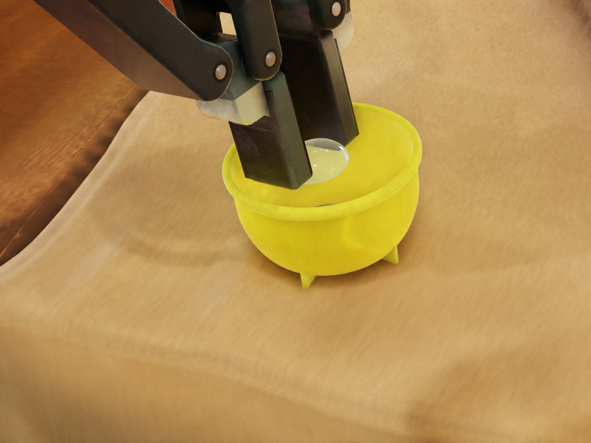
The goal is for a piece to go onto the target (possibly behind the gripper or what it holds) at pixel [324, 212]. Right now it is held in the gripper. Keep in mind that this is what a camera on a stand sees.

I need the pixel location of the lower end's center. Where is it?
[317, 169]
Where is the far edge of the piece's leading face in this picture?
[314, 152]
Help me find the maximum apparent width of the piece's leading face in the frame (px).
66
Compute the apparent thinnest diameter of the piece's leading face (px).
34
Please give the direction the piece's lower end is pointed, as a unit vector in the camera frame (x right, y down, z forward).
[0.20, 0.82, 0.54]
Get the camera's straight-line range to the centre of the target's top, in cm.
40.2 cm
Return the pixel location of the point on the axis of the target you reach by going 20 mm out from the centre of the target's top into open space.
[315, 158]
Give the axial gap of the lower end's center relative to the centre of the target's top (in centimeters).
1.6
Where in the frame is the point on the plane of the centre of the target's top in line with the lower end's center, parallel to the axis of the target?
[324, 212]
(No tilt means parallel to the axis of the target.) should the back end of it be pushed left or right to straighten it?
right
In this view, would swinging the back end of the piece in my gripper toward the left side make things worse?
Yes
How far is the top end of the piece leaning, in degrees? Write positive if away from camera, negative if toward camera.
+2°
